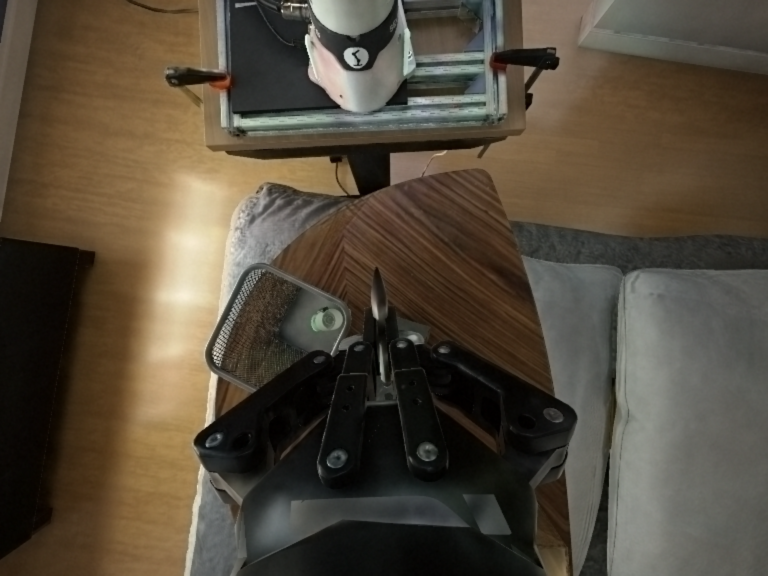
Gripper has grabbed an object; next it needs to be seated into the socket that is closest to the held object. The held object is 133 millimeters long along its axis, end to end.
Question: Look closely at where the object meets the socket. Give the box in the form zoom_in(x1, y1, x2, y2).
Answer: zoom_in(320, 360, 420, 460)
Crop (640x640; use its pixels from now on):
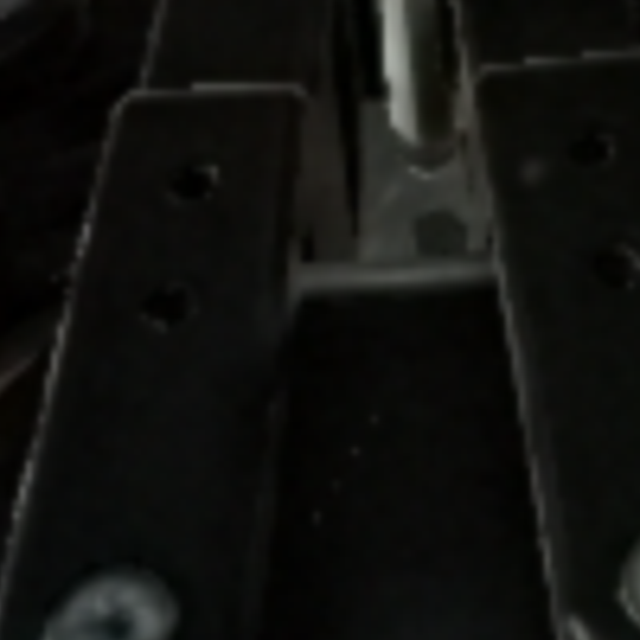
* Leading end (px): (430, 154)
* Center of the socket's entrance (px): (437, 240)
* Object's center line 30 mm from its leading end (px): (419, 47)
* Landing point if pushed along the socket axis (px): (440, 261)
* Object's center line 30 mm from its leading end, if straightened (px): (419, 44)
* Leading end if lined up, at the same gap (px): (426, 131)
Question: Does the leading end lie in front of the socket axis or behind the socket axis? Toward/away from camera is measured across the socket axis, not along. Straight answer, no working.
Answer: In front
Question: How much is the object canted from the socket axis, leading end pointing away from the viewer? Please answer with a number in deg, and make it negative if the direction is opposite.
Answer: 0.6
